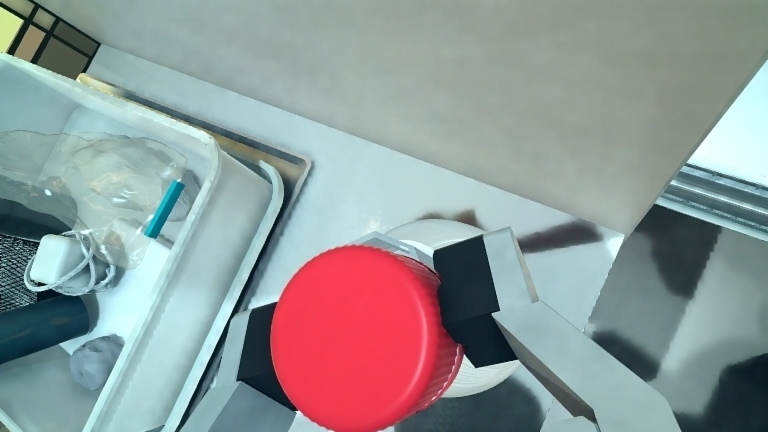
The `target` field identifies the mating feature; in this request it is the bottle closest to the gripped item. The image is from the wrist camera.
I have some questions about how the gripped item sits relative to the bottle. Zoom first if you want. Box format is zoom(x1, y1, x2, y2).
zoom(280, 102, 610, 432)
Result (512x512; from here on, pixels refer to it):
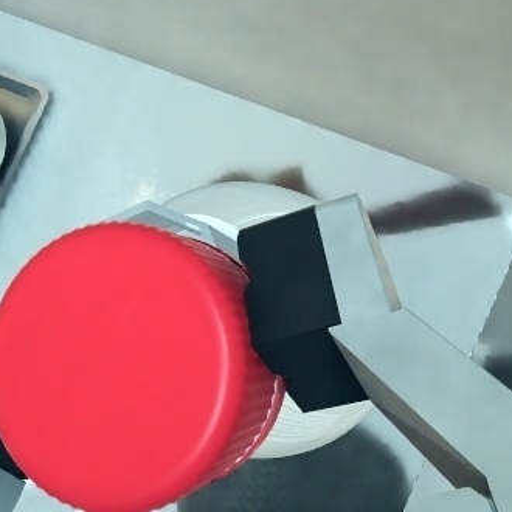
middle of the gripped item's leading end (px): [169, 357]
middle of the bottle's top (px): [143, 289]
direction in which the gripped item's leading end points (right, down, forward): [0.34, 0.21, 0.91]
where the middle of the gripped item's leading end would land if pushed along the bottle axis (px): [179, 357]
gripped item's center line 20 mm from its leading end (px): [106, 361]
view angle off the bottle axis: 22 degrees
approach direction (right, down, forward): [0.34, 0.23, 0.91]

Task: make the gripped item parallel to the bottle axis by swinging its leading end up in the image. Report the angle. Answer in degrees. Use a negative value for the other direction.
-1

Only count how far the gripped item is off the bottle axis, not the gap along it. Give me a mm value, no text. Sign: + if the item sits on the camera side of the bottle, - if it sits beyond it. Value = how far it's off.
6.5

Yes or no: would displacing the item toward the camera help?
No

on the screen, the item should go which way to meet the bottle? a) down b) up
b

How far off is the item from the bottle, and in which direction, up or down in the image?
8.6 mm down
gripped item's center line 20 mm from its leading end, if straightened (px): [107, 357]
